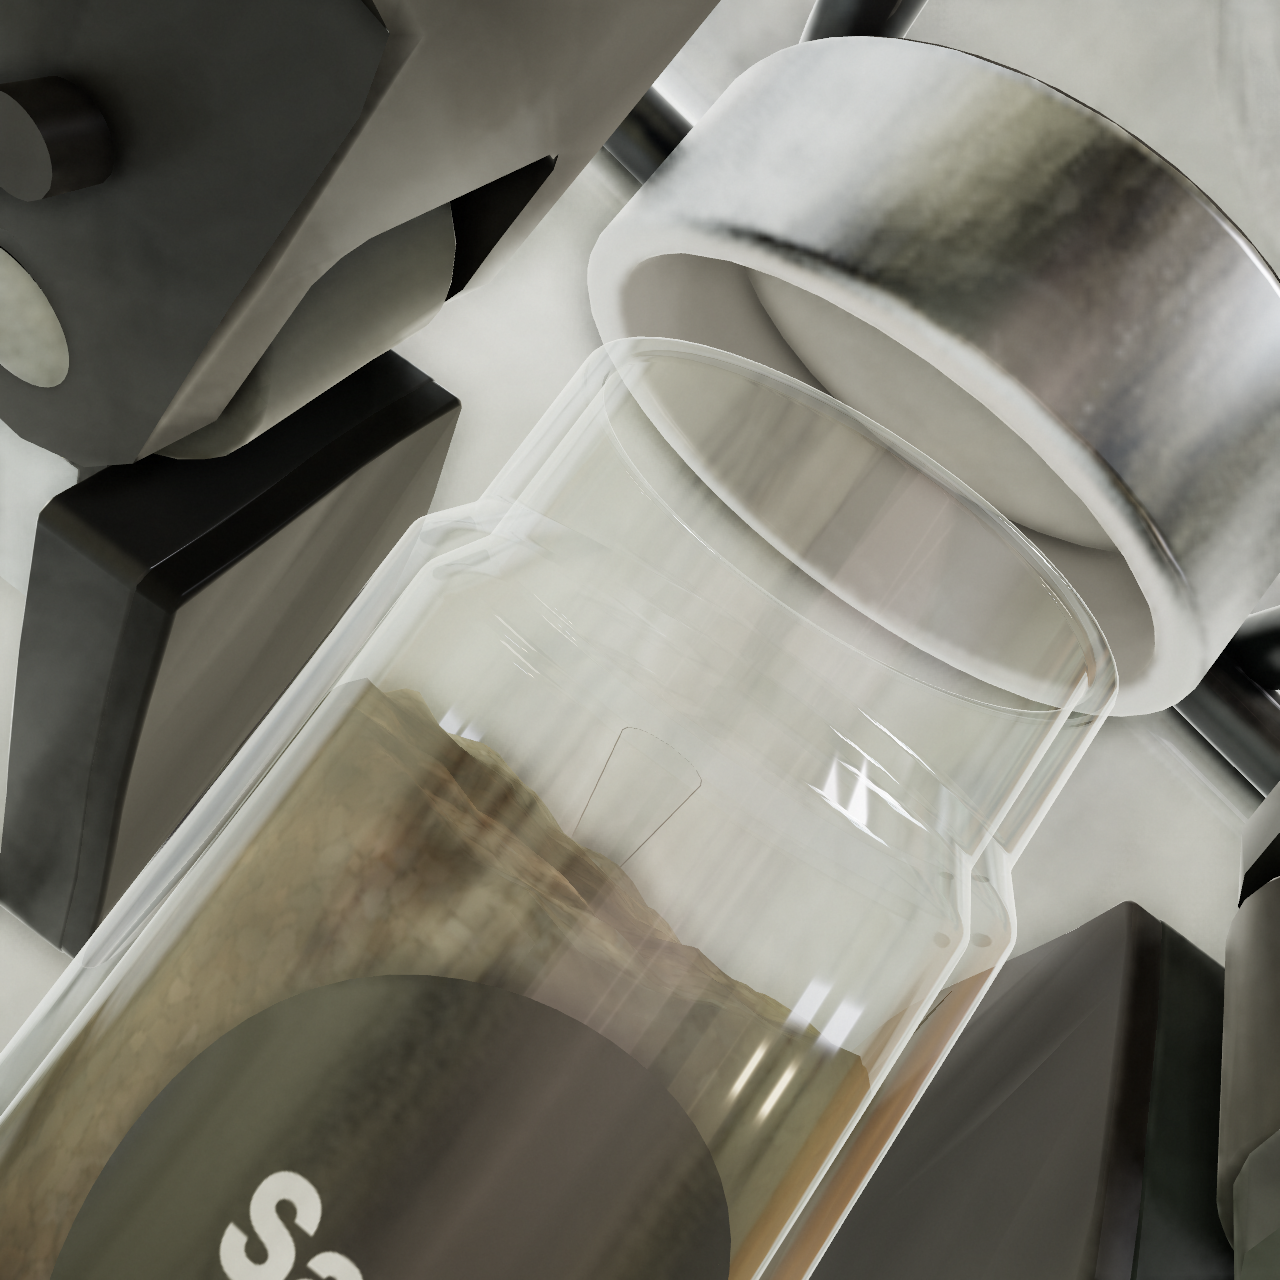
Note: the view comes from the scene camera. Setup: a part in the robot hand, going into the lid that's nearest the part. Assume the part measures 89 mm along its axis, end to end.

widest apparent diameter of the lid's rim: 654 px
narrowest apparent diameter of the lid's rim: 229 px
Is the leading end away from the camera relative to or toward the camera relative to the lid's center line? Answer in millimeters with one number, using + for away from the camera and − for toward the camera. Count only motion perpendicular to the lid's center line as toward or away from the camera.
2
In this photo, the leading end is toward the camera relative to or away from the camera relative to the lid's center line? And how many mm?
away, 2 mm
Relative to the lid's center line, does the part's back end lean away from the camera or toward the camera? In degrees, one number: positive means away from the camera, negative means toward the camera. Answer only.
-2
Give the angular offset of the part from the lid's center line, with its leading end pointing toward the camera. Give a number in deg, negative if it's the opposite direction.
-2
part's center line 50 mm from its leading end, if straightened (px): [314, 1193]
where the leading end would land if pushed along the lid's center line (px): [857, 512]
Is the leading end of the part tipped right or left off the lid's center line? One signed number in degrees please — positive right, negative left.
-4
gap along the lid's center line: 3 mm
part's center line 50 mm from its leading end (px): [349, 1237]
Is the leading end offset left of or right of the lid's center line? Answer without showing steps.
right
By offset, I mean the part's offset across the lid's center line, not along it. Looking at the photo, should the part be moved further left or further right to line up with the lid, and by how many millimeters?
Further left, 1 mm
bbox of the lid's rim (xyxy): [615, 260, 1147, 696]
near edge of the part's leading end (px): [914, 442]
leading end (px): [830, 546]
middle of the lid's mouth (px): [855, 499]
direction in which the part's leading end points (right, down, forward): [0.58, -0.80, 0.16]
